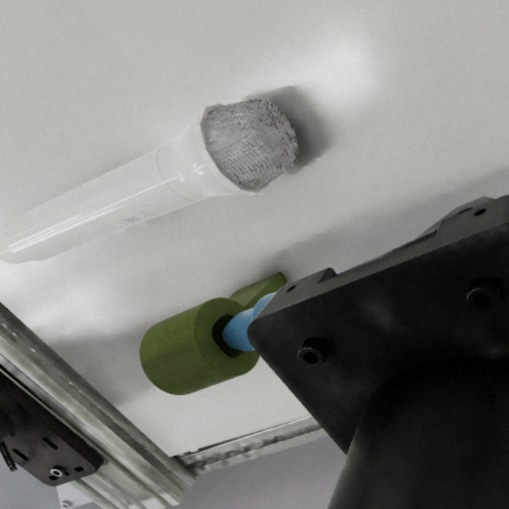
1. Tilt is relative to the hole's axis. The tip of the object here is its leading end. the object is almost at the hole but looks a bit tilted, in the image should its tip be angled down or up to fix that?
its tip should be angled down.
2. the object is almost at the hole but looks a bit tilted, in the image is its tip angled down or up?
its tip is angled up.
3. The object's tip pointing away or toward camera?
away
